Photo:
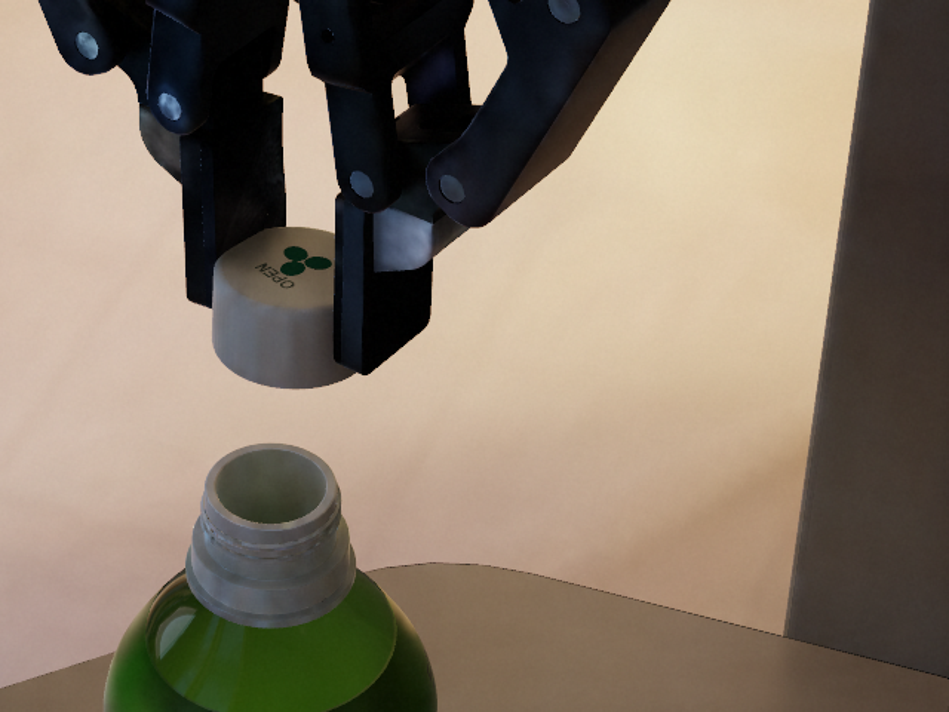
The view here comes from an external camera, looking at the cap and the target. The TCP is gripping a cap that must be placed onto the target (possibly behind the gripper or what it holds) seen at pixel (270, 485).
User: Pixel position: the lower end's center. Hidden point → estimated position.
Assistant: [293, 346]

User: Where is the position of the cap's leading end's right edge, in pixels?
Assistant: [374, 347]

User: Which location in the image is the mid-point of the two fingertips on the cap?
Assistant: [308, 314]

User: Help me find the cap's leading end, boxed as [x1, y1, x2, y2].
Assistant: [211, 300, 374, 392]

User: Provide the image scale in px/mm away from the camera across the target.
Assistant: 3.6

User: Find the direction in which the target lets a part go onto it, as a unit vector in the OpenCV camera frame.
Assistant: [-0.04, 0.77, 0.64]

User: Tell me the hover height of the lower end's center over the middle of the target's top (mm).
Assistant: 27 mm

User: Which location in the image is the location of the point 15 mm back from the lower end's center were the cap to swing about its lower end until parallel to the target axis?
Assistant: [293, 282]

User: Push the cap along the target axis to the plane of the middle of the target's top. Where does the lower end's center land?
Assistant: [292, 456]

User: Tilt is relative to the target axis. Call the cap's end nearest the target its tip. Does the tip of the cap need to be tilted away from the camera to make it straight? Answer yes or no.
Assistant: yes

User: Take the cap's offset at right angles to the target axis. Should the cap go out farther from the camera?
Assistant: No

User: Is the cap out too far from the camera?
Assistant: Yes
